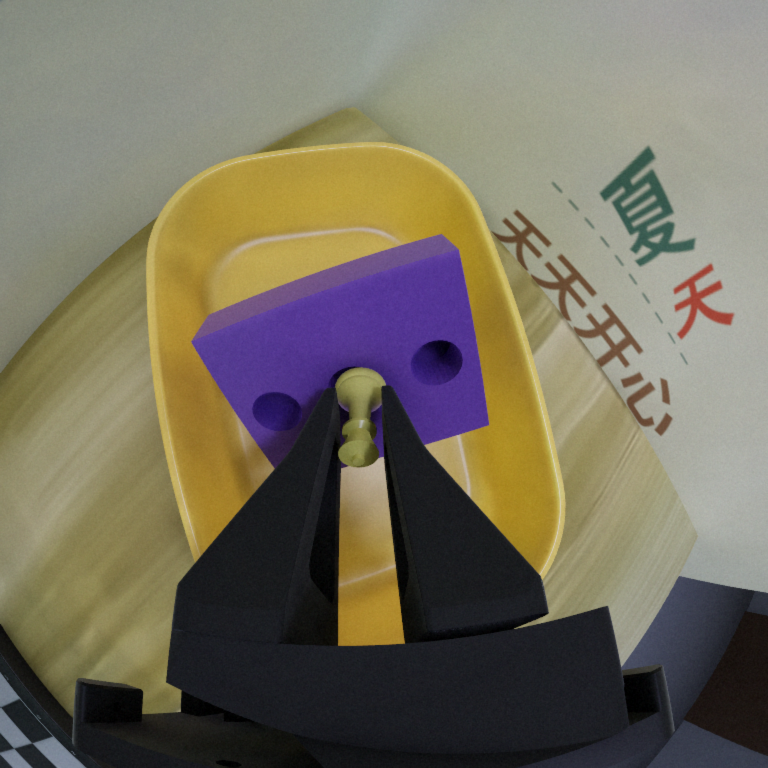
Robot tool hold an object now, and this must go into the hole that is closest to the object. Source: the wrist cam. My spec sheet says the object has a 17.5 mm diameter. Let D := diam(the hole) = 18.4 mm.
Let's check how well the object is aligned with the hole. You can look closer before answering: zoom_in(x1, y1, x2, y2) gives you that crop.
zoom_in(260, 340, 410, 490)
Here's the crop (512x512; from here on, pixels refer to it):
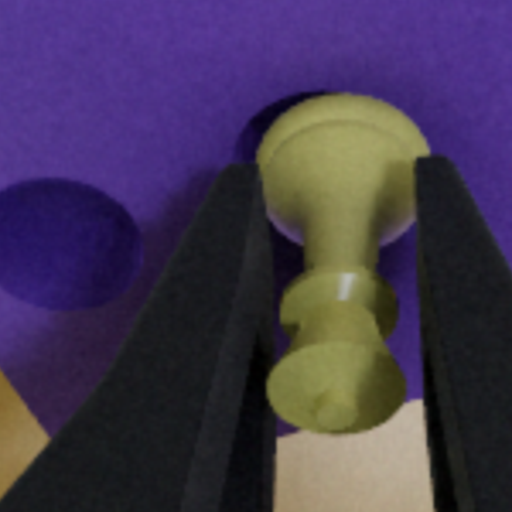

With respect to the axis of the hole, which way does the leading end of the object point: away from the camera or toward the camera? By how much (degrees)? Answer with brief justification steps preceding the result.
Leading end at (343, 163)
30 mm back along its center line: (344, 381)
If it were straight, that would be at (366, 378)
The difference has a component of 1.6 px away from the camera
At about 8.5 px/mm, that's 1.6 / 8.5 = 0.2 mm
Its back end leans asin(0.2 / 30) = 0° that way
Answer: 0°

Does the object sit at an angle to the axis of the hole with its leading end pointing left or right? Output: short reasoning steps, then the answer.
Leading end at (343, 163)
30 mm back along its center line: (344, 381)
If it were straight, that would be at (366, 378)
The difference has a component of 22.1 px left
At about 12.23 px/mm, that's 22.1 / 12.23 = 1.8 mm
Its back end leans asin(1.8 / 30) = 3° that way, so its leading end points right
Answer: Right

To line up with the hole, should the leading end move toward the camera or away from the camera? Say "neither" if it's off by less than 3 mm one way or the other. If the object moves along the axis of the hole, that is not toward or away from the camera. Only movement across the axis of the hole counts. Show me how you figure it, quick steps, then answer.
Leading end at (343, 163), hole at (321, 166)
Gap along the axis ≈ 1.9 mm
Pushed straight in, it lands at (342, 151)
Its miss has a component of 13.0 px toward the camera
Scale that way ≈ 8.0 px/mm
Offset = 13.0 / 8.0 = 1.6 mm
Answer: neither
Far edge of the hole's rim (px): (328, 237)
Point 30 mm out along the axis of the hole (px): (339, 377)
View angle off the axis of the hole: 36°
